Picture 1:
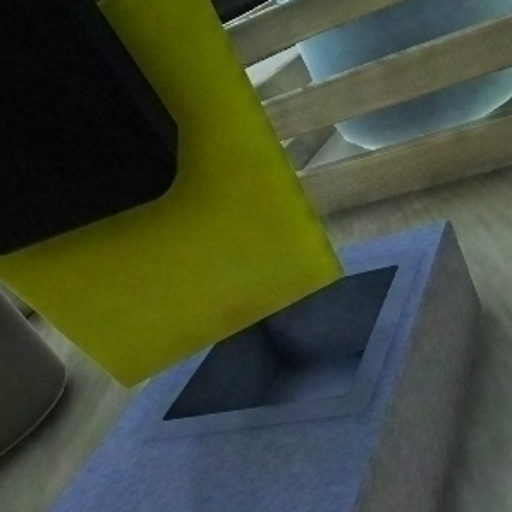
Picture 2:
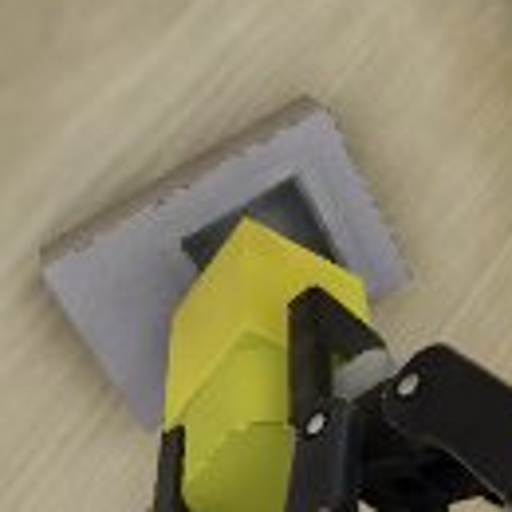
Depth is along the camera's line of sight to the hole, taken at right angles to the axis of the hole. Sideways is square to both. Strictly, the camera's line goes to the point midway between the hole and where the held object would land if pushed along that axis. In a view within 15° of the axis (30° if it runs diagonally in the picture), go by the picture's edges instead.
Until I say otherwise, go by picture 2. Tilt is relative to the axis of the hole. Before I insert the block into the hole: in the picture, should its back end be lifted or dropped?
Lifted
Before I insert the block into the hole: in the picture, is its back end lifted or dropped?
Dropped
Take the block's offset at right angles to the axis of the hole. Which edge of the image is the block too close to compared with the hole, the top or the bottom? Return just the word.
bottom
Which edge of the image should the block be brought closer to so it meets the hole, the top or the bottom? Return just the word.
top
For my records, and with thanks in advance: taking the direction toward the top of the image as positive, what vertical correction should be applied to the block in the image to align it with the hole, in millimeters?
+2.1 mm
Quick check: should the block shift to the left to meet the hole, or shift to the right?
It should shift to the right.
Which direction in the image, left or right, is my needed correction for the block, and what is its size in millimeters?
Right, 4.8 mm
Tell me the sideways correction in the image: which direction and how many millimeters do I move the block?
Right, 4.8 mm
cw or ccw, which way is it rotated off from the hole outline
ccw
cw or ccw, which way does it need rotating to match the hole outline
cw
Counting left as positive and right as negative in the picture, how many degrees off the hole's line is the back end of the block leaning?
11°
